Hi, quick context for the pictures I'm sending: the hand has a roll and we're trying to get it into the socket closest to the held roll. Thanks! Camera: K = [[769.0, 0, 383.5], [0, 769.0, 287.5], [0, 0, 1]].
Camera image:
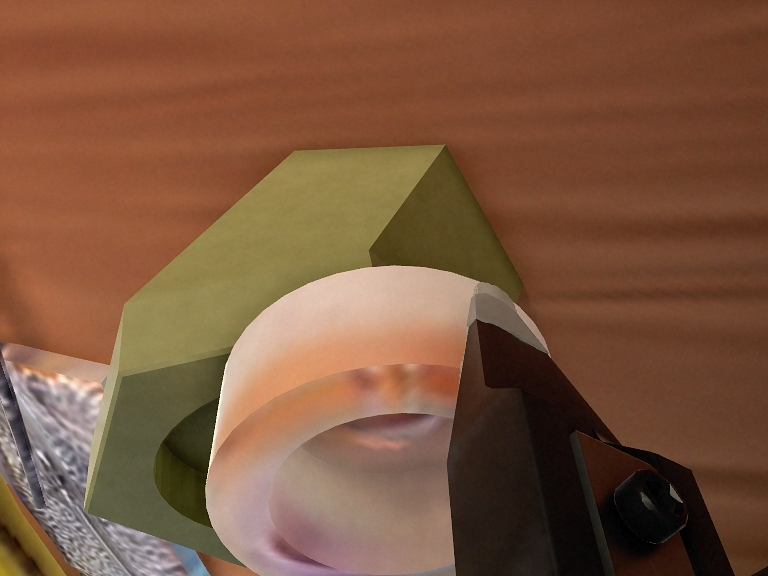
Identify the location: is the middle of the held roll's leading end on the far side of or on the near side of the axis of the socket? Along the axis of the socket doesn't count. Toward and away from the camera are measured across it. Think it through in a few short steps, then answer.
Leading end at [389, 399], socket at [301, 465]
Gap along the axis ≈ 6.7 mm
Pushed straight in, it lands at [381, 364]
Its miss has a component of 85.5 px to the near side
Scale that way ≈ 3.47 px/mm
Offset = 85.5 / 3.47 = 24.6 mm
=> Near side

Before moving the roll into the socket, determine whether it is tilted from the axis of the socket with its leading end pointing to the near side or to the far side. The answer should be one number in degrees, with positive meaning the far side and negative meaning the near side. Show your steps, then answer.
If it were straight, the roll would be seen about 54° from end-on
It's seen about 46° from end-on
Its rear end leans 54 - 46 = 8° to the near side, so its leading end points to the far side
=> +8

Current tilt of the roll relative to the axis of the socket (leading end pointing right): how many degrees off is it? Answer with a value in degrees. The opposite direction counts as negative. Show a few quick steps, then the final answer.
Leading end at [389, 399]
10 mm back along its center line: [393, 450]
If it were straight, that would be at [401, 455]
The difference has a component of 7.5 px left
At about 7.09 px/mm, that's 7.5 / 7.09 = 1.1 mm
Its rear end leans asin(1.1 / 10) = 6° that way, so its leading end points right
=> +6

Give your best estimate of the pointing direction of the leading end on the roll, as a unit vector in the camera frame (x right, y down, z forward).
[-0.05, -0.61, 0.79]

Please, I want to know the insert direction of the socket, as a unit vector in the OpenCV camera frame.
[-0.17, -0.70, 0.69]

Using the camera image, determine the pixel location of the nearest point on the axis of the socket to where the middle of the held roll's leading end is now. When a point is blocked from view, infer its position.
[305, 498]

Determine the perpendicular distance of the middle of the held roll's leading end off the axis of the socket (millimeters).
29.2 mm
